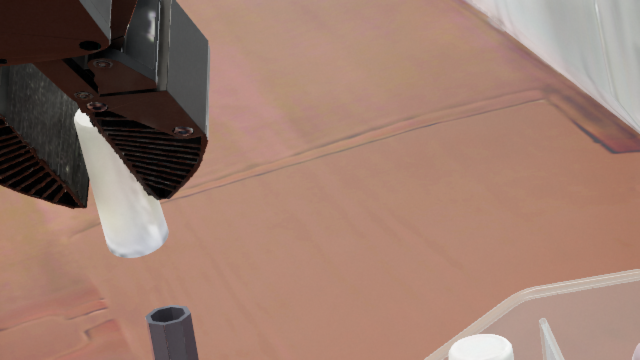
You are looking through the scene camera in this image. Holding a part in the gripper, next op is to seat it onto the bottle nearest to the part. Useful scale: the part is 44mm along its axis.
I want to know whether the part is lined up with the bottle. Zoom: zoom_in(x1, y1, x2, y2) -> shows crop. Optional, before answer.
zoom_in(20, 0, 380, 360)
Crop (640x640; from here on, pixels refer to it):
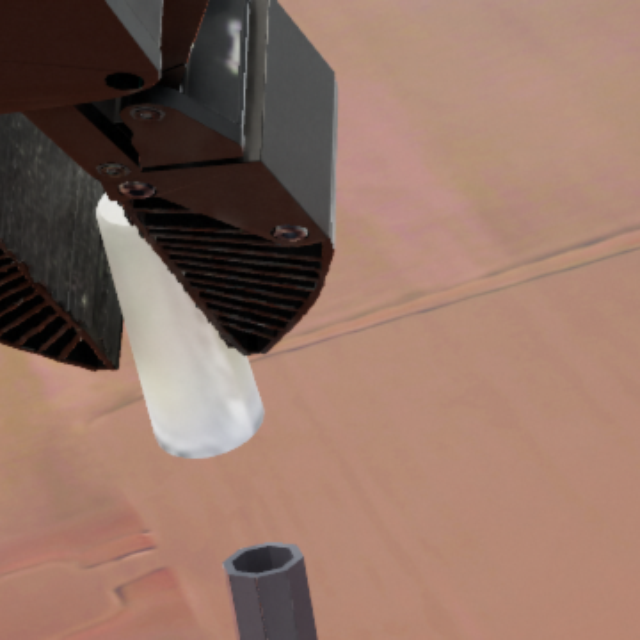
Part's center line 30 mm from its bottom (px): (164, 269)
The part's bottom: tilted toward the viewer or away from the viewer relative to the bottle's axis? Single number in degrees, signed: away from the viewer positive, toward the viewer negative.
14
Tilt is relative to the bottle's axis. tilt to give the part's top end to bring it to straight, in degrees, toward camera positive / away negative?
-14°
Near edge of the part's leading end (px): (216, 455)
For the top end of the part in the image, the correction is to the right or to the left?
right
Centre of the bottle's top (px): (262, 559)
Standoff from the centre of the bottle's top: 25 mm
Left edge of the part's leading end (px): (155, 436)
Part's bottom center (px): (209, 423)
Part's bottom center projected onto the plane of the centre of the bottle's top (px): (235, 567)
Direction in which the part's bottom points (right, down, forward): [0.19, 0.79, 0.58]
